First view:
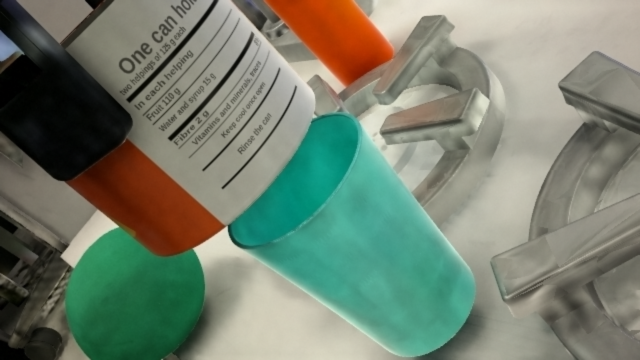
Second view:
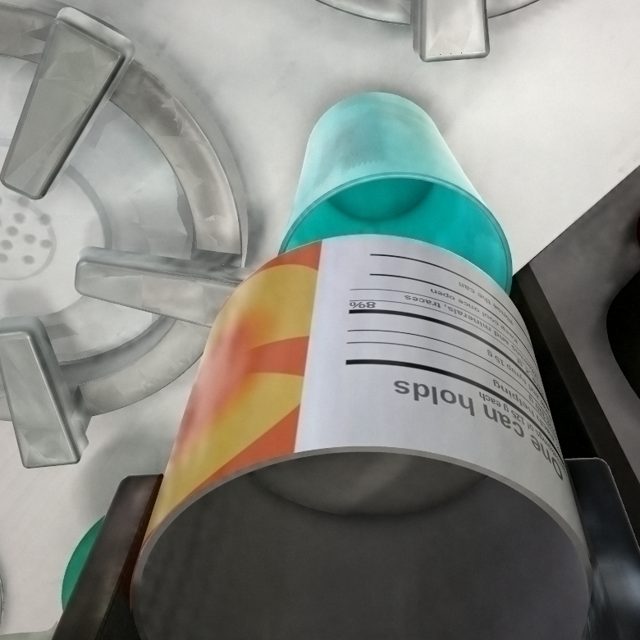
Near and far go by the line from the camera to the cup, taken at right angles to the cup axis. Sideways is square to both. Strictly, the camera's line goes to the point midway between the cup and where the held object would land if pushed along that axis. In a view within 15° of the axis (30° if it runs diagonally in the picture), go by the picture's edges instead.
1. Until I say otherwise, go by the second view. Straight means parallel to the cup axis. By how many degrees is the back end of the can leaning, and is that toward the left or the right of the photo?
4°, toward the left.

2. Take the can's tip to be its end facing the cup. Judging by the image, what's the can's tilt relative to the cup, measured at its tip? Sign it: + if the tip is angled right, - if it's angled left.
4°

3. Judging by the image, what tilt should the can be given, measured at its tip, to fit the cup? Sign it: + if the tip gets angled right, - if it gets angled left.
-4°

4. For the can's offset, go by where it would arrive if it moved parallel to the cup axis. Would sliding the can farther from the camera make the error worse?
Yes

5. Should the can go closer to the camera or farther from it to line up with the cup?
Closer

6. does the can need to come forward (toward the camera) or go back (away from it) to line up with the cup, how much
forward, 14.2 mm

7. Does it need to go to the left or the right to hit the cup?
right
